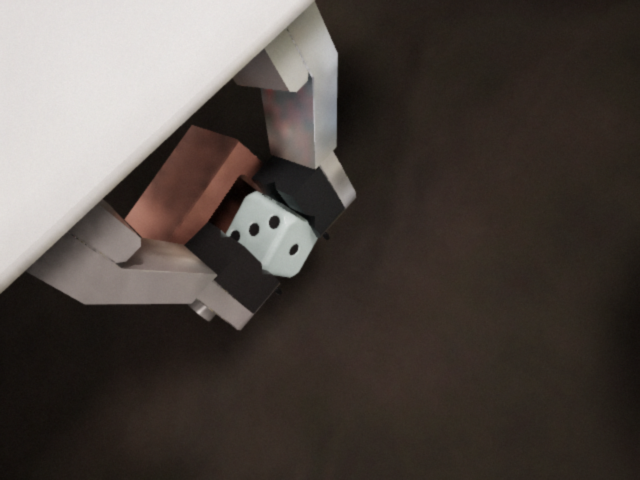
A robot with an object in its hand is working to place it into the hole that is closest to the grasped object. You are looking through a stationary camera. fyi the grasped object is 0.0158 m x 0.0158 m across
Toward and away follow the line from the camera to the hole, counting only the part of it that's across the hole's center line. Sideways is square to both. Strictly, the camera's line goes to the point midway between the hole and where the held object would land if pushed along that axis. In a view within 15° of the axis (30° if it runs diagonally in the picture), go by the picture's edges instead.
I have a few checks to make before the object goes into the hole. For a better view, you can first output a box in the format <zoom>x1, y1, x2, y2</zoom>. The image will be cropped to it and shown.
<zoom>160, 100, 340, 280</zoom>
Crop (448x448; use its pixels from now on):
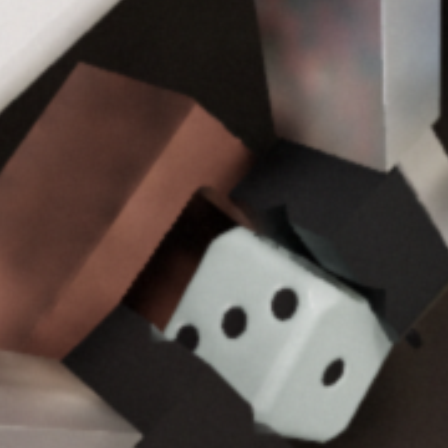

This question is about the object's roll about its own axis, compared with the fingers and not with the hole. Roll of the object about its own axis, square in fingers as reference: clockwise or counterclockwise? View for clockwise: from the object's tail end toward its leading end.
counterclockwise

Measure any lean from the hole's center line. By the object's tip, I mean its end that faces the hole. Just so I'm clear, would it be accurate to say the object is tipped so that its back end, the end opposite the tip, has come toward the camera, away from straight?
No

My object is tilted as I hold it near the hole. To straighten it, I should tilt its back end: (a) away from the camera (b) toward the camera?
b

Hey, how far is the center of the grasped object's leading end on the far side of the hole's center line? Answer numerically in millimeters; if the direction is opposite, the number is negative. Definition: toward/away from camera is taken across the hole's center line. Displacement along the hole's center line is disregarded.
-0.2

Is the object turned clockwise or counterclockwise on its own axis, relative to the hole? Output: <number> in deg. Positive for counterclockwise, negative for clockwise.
12

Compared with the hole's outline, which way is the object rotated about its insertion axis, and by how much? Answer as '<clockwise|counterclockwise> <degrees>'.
counterclockwise 12

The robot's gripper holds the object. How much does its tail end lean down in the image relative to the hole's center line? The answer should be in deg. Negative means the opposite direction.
4

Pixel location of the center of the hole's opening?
(212, 284)

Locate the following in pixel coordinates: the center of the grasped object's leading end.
(232, 301)

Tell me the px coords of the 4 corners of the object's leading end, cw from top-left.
(219, 215), (310, 254), (244, 375), (145, 354)

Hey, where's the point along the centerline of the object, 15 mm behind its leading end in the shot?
(329, 370)

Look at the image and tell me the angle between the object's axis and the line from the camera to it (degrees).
50°

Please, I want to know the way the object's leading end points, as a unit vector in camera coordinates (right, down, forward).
[-0.72, -0.47, 0.50]

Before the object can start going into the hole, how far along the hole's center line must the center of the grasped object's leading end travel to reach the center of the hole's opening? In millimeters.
5.0 mm

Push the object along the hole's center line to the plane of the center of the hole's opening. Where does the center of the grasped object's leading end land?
(208, 287)

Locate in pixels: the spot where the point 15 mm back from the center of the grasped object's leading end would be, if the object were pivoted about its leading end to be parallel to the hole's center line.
(314, 349)

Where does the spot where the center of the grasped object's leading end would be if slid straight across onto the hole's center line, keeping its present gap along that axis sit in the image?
(236, 297)
